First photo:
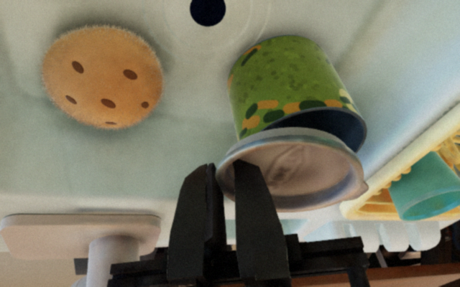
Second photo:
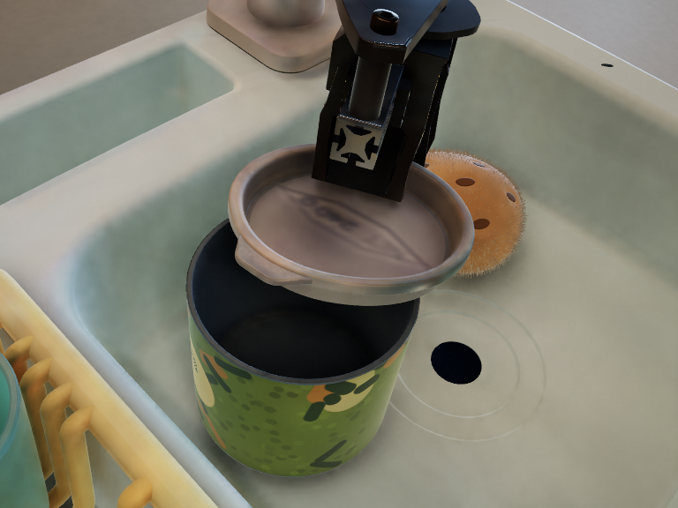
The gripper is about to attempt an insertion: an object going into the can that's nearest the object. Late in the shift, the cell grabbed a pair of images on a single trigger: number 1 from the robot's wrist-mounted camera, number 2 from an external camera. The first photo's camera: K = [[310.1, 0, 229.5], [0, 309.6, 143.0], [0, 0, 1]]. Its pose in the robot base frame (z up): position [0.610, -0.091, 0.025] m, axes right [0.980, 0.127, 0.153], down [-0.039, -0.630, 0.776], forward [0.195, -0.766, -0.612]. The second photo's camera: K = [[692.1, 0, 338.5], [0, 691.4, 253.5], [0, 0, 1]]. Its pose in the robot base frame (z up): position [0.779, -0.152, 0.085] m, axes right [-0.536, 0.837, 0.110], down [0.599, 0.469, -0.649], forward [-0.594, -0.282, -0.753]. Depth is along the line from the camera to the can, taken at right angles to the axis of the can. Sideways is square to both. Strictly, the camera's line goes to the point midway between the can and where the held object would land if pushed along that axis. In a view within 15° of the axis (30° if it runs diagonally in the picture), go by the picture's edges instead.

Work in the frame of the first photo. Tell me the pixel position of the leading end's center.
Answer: x=286, y=166
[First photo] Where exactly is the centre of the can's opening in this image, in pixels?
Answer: x=304, y=152
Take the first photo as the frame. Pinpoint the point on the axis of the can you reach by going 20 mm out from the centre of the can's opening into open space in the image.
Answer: x=317, y=186
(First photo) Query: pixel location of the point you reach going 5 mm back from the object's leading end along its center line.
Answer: x=287, y=175
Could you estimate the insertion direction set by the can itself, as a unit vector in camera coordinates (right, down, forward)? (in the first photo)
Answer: [-0.15, -0.78, 0.61]
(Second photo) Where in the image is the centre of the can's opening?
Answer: x=305, y=281
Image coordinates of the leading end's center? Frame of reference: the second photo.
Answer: x=347, y=233
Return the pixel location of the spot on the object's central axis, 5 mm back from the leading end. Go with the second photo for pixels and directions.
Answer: x=350, y=218
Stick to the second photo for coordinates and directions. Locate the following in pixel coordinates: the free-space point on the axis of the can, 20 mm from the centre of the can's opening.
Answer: x=310, y=231
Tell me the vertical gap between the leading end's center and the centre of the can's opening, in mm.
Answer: 10.4 mm
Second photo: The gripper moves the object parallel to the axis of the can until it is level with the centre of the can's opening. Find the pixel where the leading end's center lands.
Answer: x=342, y=258
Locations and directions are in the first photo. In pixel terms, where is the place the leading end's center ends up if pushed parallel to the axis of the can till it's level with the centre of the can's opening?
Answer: x=281, y=148
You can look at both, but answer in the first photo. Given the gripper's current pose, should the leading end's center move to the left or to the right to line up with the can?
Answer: right
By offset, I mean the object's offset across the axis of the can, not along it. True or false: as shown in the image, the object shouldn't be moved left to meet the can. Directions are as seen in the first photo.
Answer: True
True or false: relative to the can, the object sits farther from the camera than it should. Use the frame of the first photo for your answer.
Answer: False
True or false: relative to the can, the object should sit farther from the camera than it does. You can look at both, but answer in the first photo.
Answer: True
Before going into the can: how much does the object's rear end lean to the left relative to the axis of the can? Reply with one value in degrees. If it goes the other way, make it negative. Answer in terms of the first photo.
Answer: 11.2
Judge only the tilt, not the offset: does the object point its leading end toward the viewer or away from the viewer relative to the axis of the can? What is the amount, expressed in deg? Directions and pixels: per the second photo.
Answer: toward, 11.2°
